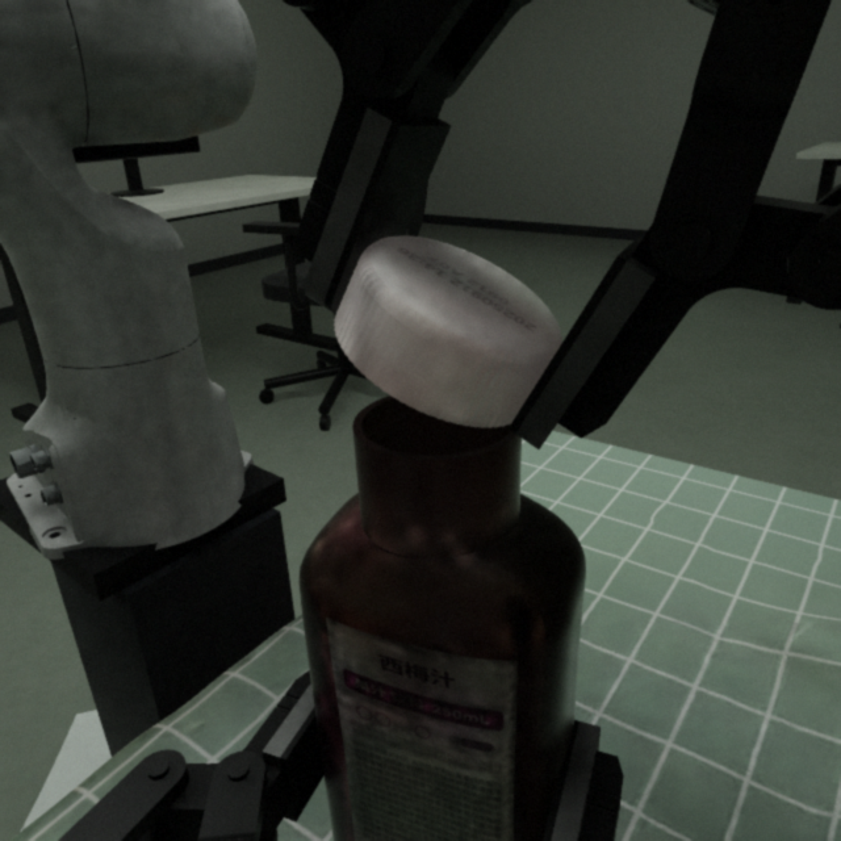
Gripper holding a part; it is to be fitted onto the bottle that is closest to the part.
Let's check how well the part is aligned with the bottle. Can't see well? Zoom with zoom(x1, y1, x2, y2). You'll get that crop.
zoom(280, 180, 610, 510)
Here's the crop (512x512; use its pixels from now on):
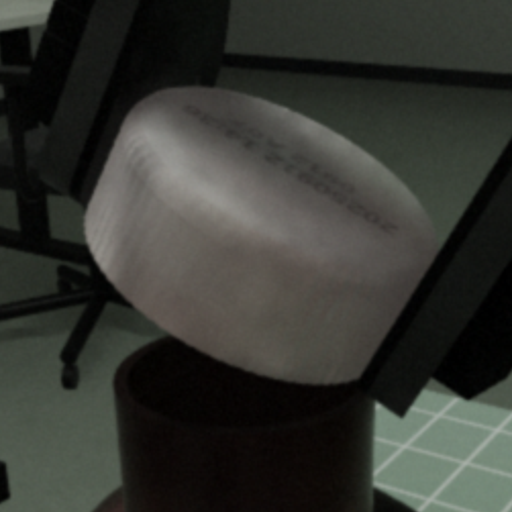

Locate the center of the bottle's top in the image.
(244, 372)

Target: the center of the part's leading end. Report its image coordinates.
(239, 277)

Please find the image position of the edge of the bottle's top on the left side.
(112, 376)

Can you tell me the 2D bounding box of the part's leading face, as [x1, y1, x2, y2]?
[83, 184, 385, 387]

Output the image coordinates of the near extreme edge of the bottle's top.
(246, 434)

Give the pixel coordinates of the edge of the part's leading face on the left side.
(83, 218)

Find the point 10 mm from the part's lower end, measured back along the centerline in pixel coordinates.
(272, 211)

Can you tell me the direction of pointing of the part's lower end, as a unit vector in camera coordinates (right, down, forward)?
[-0.39, 0.75, 0.53]

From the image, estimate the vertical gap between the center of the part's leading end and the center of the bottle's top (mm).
13.3 mm

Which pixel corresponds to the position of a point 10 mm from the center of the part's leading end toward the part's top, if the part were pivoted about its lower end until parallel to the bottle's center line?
(237, 200)

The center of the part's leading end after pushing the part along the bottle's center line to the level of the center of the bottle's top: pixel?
(242, 373)

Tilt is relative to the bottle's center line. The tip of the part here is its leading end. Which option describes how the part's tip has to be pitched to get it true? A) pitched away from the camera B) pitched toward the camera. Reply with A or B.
B

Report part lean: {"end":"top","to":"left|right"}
{"end":"top","to":"right"}
